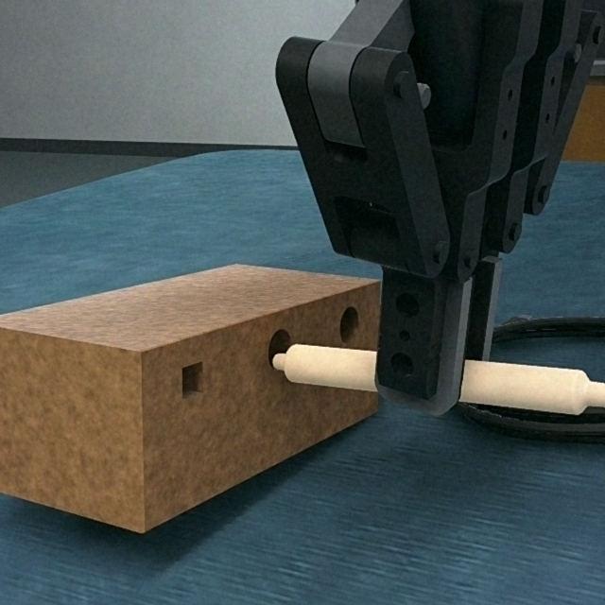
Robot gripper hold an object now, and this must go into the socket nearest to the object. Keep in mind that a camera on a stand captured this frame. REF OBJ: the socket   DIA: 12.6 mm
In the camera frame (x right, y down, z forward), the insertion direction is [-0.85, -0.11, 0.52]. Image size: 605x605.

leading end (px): x=275, y=361
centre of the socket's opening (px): x=279, y=349
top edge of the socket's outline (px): x=283, y=328
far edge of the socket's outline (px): x=290, y=351
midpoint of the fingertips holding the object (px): x=432, y=365
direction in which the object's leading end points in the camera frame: [-0.83, -0.05, 0.55]
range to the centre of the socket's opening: 31.3 cm
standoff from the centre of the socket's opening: 2.7 mm
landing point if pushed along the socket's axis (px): x=268, y=359

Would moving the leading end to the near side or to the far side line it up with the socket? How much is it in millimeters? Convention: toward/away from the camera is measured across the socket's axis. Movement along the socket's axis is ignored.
far side, 5.5 mm

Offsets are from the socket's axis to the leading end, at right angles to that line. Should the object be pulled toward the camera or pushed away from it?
pushed

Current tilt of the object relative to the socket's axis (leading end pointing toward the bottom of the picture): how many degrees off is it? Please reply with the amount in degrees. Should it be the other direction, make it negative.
2.8

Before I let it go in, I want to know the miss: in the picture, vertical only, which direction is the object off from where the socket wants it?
Down

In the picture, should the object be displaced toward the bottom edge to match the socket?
No

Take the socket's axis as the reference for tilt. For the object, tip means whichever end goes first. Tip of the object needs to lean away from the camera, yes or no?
No
